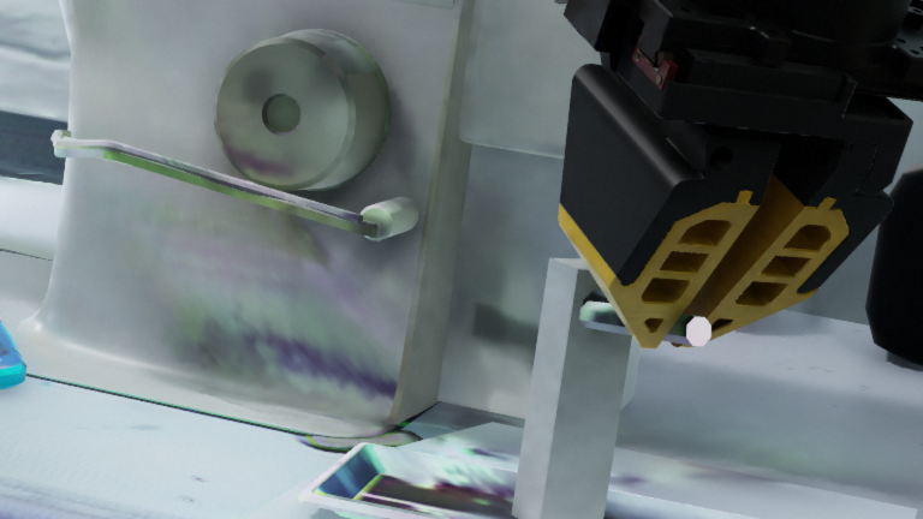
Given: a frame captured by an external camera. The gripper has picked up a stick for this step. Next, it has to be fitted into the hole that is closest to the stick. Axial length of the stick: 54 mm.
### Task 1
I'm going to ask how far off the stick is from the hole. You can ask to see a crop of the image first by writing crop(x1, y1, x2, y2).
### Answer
crop(520, 230, 650, 360)
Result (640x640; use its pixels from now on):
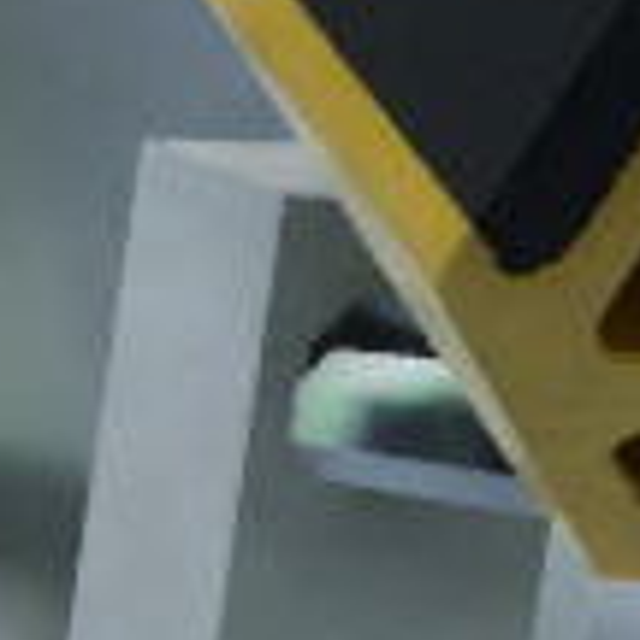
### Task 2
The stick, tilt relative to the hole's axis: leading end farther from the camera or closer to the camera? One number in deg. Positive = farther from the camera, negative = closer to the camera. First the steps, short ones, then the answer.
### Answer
If it were straight, the stick would be seen about 38° from end-on
It's seen about 30° from end-on
Its back end leans 38 - 30 = 8° closer to the camera, so its leading end points farther from the camera
Answer: +8
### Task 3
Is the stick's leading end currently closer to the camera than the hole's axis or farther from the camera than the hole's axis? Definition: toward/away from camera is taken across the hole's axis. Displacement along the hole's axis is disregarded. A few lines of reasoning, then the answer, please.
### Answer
Leading end at (350, 416), hole at (377, 382)
Gap along the axis ≈ 4.0 mm
Pushed straight in, it lands at (310, 399)
Its miss has a component of 55.0 px closer to the camera
Scale that way ≈ 13.79 px/mm
Offset = 55.0 / 13.79 = 4.0 mm
Answer: closer
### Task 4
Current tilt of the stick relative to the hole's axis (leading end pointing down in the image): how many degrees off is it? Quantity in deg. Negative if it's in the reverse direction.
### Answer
+7
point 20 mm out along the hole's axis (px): (586, 466)
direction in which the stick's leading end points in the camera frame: [-0.44, -0.05, 0.90]
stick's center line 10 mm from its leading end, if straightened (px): (454, 458)
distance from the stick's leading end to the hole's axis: 4.6 mm
